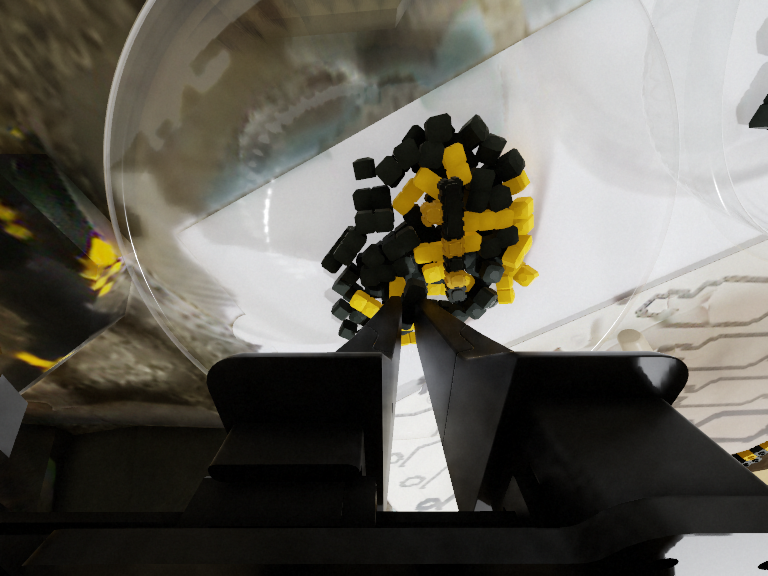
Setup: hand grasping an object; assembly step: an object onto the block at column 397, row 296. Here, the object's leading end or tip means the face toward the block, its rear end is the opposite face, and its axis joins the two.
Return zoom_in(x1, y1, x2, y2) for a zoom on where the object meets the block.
zoom_in(360, 250, 460, 350)
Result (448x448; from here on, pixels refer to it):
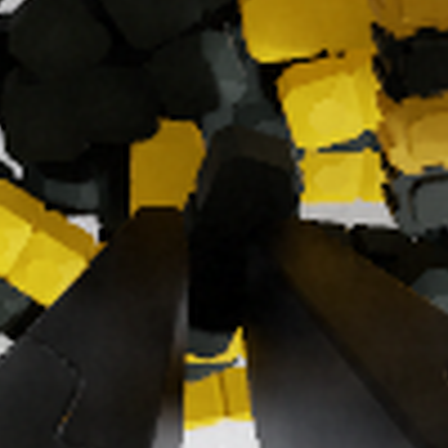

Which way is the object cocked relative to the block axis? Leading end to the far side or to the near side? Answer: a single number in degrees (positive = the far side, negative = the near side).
-1.1

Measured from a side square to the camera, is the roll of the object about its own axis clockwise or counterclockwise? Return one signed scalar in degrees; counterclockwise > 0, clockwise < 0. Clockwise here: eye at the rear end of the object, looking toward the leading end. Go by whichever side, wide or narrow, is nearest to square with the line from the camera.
-28.8

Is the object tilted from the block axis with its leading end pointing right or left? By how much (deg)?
right, 0.5°

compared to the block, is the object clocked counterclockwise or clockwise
clockwise

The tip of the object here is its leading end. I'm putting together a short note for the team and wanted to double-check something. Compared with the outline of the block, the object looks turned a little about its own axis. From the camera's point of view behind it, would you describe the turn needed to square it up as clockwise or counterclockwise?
Counterclockwise

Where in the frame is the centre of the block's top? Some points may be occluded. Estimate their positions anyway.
[167, 207]

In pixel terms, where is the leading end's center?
[217, 227]

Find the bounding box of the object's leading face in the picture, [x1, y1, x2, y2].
[141, 119, 300, 325]

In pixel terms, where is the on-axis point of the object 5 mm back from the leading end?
[222, 254]

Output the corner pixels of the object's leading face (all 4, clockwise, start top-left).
[219, 119], [300, 143], [215, 325], [141, 304]

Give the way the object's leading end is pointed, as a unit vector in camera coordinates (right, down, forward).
[0.00, -0.49, 0.87]

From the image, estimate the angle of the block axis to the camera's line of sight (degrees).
30.0°

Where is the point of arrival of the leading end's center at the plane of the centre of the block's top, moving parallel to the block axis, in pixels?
[213, 203]
